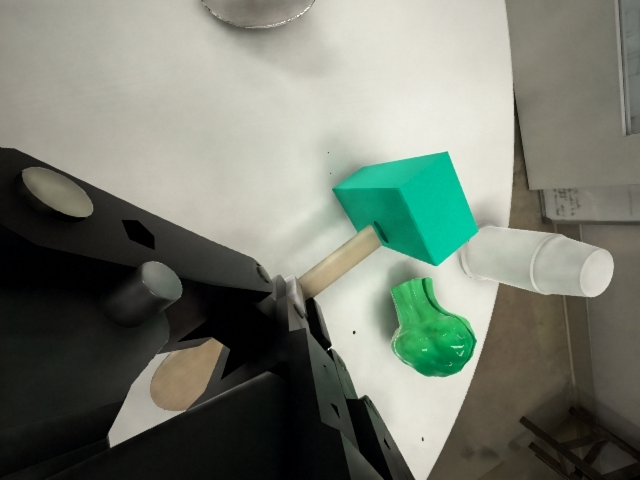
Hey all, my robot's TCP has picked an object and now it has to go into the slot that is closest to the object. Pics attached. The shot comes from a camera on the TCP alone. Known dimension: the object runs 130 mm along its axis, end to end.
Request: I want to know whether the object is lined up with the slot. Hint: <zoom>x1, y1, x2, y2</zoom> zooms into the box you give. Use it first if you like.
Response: <zoom>320, 180, 440, 300</zoom>
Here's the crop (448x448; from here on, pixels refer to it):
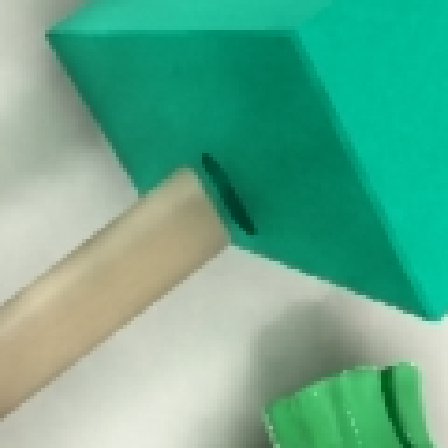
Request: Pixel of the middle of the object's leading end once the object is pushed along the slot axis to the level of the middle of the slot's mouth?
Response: (224, 192)
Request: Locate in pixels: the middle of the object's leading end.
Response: (210, 203)
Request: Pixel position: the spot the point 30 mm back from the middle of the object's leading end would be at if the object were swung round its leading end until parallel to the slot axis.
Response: (45, 331)
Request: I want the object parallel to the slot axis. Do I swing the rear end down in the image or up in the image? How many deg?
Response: 0.0°
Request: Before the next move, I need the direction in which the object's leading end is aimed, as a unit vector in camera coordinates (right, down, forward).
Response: [0.79, -0.59, 0.15]
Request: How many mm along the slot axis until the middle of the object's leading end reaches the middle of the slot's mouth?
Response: 3 mm
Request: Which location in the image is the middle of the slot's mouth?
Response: (228, 195)
